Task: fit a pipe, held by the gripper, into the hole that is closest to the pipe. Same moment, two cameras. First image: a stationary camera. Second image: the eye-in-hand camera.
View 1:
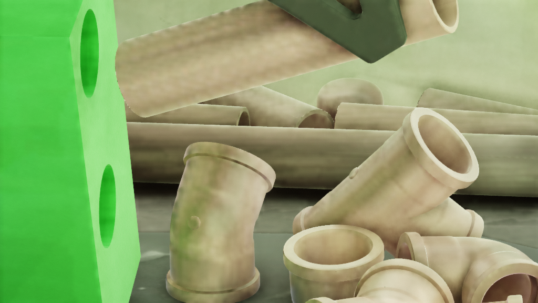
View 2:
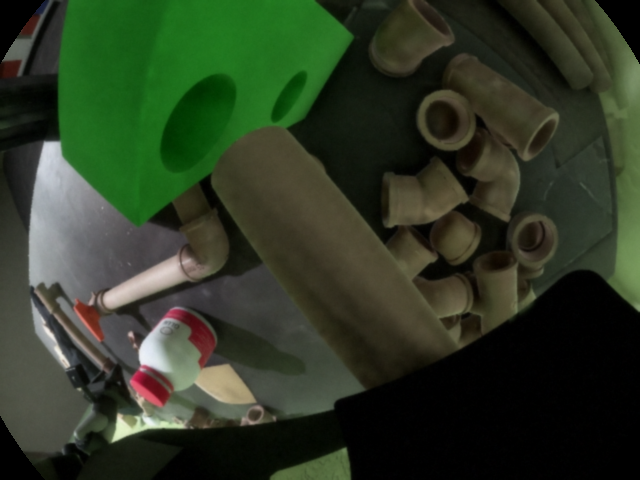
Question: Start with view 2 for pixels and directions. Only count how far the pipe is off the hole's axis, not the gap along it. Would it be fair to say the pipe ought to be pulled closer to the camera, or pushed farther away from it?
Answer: pulled

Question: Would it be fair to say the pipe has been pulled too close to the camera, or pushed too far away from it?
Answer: pushed

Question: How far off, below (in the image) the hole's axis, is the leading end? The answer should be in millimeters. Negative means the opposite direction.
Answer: +1.4

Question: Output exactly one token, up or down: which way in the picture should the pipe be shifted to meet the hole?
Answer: up

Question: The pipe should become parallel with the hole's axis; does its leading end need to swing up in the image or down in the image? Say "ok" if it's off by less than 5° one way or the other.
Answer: Down

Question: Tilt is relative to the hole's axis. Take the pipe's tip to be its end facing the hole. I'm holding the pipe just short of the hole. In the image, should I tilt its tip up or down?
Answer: Down

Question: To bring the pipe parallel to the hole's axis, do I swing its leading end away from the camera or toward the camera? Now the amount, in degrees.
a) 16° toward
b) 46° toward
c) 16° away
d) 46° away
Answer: a

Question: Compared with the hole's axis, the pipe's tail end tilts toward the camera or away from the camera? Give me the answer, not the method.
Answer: Toward

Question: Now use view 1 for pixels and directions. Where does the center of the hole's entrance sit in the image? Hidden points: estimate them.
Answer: (89, 53)

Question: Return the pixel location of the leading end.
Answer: (135, 78)

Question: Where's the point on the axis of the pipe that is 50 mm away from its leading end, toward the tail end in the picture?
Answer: (270, 40)

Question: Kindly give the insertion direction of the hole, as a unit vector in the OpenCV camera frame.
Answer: [-0.99, -0.02, 0.12]

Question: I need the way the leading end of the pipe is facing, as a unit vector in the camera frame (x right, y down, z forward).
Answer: [-0.88, 0.23, 0.41]

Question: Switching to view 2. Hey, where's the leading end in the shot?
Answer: (252, 161)

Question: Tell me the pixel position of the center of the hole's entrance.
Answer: (201, 124)

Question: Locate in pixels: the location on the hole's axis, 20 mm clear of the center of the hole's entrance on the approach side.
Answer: (261, 161)

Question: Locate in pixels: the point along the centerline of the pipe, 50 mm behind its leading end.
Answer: (367, 310)

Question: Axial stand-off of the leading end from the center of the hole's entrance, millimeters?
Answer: 15.7 mm

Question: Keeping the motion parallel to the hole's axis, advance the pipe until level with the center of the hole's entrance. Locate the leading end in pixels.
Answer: (209, 135)

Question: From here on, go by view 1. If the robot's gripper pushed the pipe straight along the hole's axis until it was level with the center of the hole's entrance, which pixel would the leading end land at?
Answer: (88, 78)

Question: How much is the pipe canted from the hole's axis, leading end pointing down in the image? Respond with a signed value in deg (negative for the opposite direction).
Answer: +15

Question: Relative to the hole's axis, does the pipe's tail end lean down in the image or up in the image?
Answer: Up
